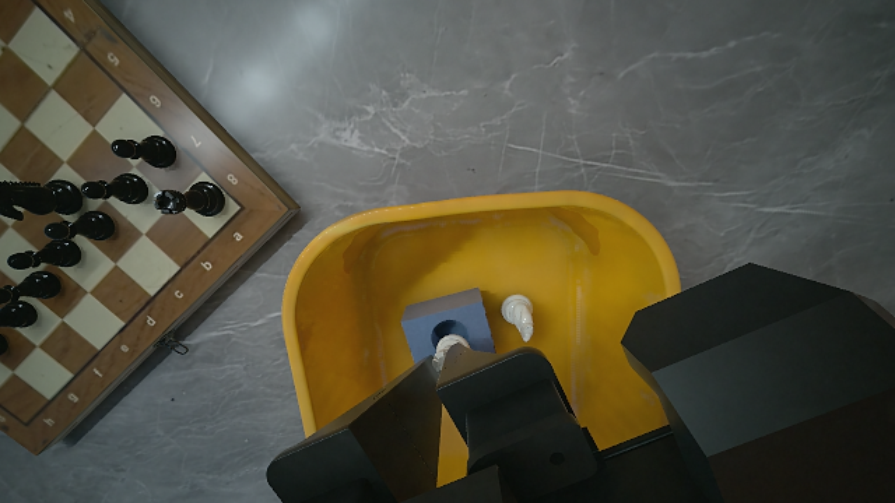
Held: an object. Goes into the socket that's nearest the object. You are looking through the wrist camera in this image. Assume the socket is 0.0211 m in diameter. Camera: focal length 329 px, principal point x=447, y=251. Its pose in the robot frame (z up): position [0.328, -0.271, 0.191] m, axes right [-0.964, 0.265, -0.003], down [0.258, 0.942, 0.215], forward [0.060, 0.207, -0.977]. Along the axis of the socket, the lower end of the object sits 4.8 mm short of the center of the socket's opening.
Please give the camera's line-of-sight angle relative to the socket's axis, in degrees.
27

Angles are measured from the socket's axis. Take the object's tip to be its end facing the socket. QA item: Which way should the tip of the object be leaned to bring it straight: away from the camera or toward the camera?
The tip should be leaned 19° toward the camera.

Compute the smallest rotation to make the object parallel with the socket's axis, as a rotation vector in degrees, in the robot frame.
[-20, -5, 0]

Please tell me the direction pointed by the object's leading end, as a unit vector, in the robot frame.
[-0.08, 0.35, -0.93]

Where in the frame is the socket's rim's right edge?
x=469, y=337

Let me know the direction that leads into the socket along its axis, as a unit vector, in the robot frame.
[0.00, 0.00, -1.00]

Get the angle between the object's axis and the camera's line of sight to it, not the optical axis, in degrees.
14

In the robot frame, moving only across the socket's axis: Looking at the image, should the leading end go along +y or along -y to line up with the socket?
-y

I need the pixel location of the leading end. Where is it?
x=453, y=351

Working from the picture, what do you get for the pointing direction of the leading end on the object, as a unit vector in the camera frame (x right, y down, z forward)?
[0.18, 0.11, 0.98]

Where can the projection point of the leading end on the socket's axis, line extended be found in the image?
x=450, y=341

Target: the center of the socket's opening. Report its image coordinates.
x=450, y=337

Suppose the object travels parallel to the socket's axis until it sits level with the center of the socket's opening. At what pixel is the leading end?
x=453, y=347

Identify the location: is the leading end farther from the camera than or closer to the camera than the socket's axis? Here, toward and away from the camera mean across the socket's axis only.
farther

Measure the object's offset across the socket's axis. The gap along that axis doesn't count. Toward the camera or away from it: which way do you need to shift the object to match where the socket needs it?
Toward
